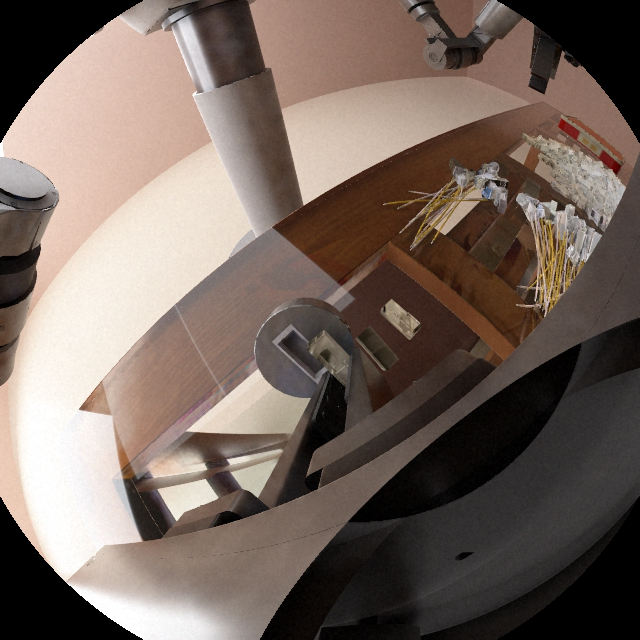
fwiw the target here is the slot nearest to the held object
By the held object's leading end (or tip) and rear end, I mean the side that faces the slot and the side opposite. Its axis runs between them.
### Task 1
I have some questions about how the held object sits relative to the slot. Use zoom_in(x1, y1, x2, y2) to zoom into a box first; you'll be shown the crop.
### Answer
zoom_in(260, 260, 420, 420)
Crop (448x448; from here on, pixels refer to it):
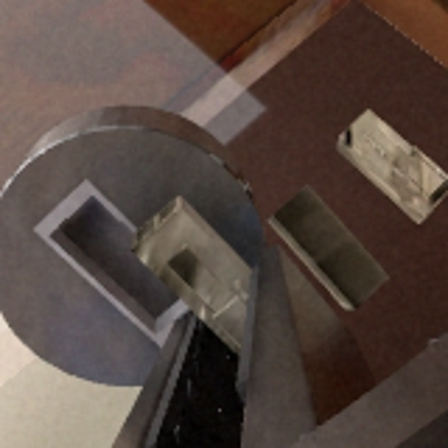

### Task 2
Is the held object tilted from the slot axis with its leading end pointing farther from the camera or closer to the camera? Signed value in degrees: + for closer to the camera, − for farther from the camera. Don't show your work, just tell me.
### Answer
1
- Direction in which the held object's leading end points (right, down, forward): [0.00, -0.28, 0.96]
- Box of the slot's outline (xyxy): [48, 194, 200, 335]

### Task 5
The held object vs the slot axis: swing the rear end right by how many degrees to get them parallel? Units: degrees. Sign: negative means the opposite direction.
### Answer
0

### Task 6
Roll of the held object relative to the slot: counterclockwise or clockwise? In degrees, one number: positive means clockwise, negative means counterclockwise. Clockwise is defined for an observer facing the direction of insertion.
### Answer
1

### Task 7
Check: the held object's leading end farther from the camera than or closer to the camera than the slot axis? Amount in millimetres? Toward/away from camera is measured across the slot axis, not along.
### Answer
Closer, 3.7 mm

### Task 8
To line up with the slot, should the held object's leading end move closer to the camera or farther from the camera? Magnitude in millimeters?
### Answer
Farther, 3.7 mm
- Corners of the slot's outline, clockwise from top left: (48, 235), (92, 194), (200, 297), (155, 335)
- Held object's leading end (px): (210, 269)
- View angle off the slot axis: 24 degrees
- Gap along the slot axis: 9.8 mm
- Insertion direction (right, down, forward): [-0.01, -0.27, 0.96]
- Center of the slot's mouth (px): (125, 267)
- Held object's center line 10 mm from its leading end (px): (214, 294)
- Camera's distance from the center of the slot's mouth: 13.4 cm
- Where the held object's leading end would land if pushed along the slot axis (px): (206, 247)
